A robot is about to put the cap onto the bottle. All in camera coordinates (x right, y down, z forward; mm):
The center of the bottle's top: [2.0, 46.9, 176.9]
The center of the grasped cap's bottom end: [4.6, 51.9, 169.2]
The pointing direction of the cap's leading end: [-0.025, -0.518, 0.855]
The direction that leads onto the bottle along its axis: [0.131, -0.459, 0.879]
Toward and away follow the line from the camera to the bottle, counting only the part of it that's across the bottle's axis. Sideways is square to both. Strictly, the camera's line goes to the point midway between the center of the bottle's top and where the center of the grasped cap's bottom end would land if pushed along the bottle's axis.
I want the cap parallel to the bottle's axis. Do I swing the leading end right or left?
Right
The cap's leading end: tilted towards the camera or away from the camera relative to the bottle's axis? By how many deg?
Towards, 3°
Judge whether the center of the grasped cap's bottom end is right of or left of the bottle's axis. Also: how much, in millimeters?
Right, 3.8 mm
